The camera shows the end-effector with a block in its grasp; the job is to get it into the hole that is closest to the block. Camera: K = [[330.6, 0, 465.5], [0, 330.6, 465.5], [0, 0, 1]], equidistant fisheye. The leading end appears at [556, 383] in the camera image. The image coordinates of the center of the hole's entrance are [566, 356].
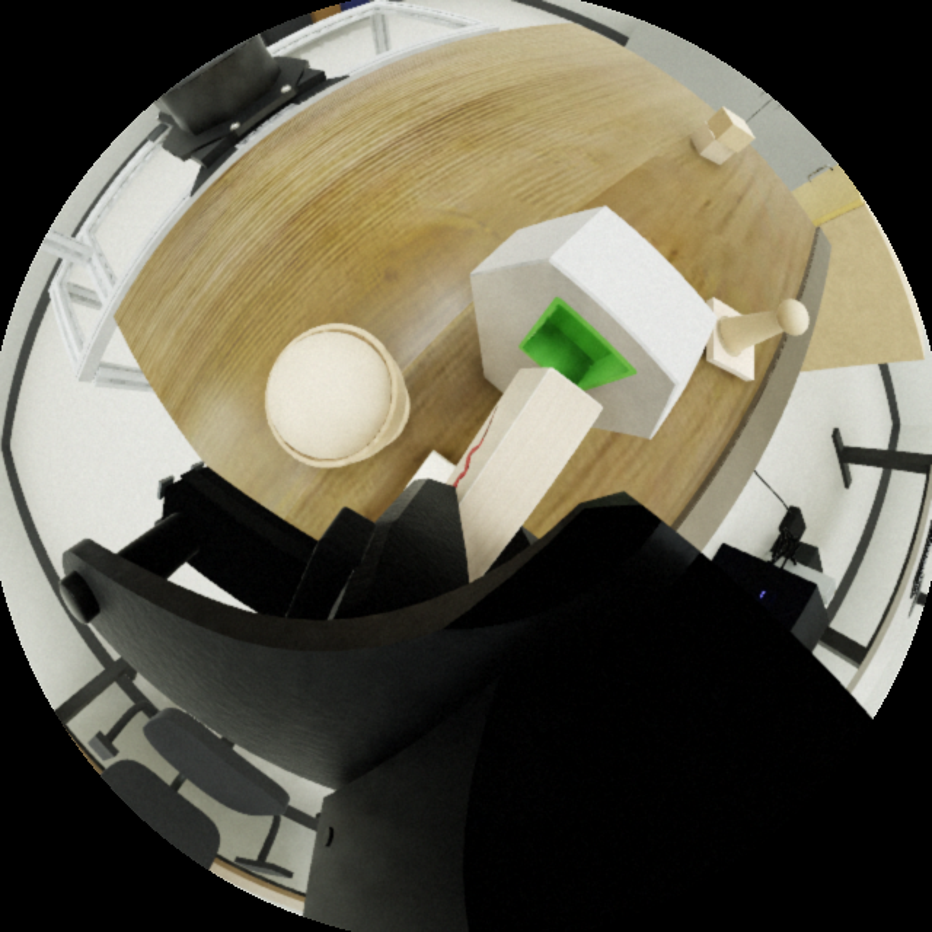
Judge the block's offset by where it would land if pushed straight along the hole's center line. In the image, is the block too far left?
No
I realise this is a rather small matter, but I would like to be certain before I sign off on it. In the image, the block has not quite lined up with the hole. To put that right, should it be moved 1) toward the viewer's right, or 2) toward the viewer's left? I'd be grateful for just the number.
2
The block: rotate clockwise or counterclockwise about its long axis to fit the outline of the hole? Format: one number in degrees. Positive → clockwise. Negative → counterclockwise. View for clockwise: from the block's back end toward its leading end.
-7
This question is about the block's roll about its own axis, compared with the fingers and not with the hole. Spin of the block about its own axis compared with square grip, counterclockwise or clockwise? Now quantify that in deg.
0°
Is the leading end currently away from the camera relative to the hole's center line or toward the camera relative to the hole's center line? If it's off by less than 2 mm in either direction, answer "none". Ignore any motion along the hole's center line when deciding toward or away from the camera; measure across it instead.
Away
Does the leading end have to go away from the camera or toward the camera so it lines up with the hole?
Toward
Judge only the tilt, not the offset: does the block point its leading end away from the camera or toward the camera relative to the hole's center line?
Toward
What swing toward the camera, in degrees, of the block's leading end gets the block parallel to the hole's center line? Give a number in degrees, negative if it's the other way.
-10
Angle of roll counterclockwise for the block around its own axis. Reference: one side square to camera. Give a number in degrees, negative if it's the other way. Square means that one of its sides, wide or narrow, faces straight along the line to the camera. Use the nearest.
-16
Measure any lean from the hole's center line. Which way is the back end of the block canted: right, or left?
It's canted right.
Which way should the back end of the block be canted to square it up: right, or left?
It should be canted left.
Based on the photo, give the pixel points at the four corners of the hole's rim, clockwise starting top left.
[558, 303], [630, 370], [571, 391], [521, 347]
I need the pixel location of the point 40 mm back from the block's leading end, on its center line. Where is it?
[470, 511]
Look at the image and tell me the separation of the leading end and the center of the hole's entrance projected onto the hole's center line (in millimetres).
5.7 mm
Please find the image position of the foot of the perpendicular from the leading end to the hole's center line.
[552, 372]
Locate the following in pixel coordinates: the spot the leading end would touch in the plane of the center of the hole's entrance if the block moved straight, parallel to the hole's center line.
[570, 367]
